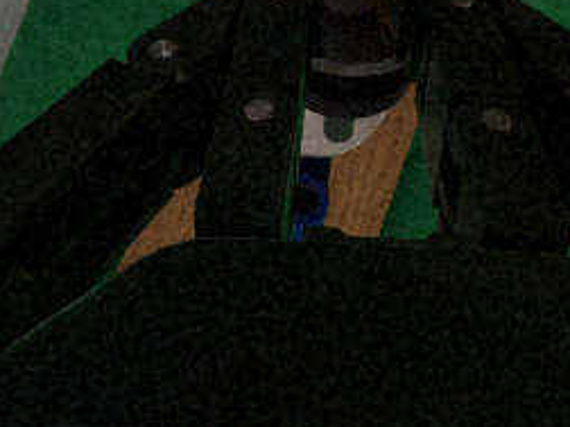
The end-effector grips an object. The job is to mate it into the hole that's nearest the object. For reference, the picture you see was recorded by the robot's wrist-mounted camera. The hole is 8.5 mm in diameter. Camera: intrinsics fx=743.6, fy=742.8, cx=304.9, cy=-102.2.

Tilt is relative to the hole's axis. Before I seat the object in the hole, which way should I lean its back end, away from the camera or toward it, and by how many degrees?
Toward the camera, by 3.9 degrees.
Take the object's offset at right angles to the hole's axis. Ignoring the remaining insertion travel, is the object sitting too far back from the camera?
Yes.
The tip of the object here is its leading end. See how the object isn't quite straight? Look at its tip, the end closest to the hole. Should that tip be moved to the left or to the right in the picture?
Left
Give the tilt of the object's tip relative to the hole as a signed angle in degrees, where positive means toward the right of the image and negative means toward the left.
+5.5°
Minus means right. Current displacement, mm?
-6 mm
